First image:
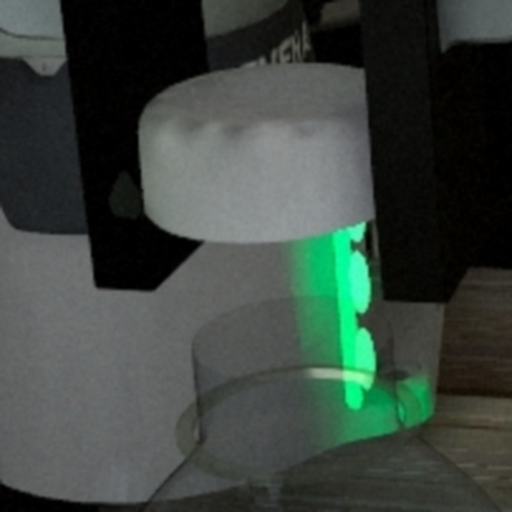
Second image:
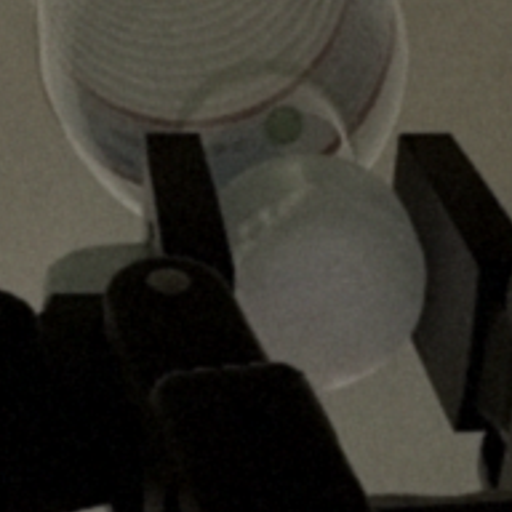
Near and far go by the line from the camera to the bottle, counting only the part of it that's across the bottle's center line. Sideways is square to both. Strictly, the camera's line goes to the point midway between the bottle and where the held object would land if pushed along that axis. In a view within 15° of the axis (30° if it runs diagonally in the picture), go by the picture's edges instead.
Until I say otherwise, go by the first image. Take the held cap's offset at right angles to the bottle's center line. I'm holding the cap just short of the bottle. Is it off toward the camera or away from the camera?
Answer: It's off toward the camera.
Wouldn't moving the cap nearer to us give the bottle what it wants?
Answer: No
